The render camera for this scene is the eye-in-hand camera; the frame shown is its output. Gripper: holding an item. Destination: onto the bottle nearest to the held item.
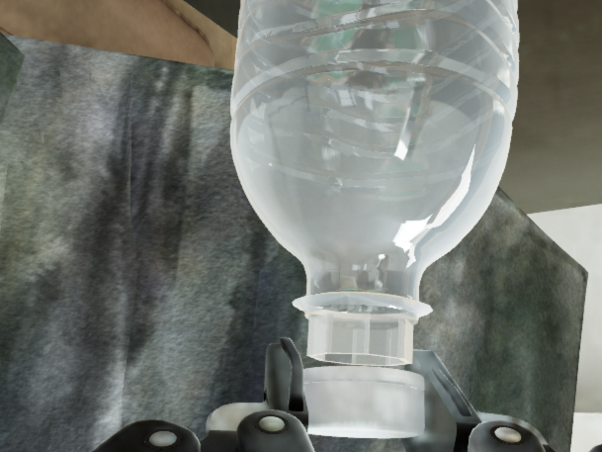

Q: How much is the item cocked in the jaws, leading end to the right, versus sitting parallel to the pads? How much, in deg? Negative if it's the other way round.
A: 1
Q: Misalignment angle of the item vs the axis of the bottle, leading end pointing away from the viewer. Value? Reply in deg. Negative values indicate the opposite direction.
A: 3
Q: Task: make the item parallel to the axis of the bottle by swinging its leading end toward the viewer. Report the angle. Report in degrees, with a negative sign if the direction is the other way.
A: 3
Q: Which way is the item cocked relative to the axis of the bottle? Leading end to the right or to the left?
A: Left
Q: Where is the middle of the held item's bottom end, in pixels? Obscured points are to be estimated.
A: [357, 376]
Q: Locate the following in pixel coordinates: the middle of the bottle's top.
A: [359, 359]
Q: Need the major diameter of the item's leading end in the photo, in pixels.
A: 132
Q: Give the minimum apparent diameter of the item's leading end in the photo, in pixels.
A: 20
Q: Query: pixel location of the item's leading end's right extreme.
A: [424, 378]
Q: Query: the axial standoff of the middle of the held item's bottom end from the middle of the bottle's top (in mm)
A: 3.9
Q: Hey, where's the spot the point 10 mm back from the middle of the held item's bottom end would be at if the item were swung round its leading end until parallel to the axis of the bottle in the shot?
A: [355, 423]
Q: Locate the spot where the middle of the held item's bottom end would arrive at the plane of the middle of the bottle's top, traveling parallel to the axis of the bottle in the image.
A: [358, 358]
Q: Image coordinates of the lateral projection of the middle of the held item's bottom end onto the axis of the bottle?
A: [359, 377]
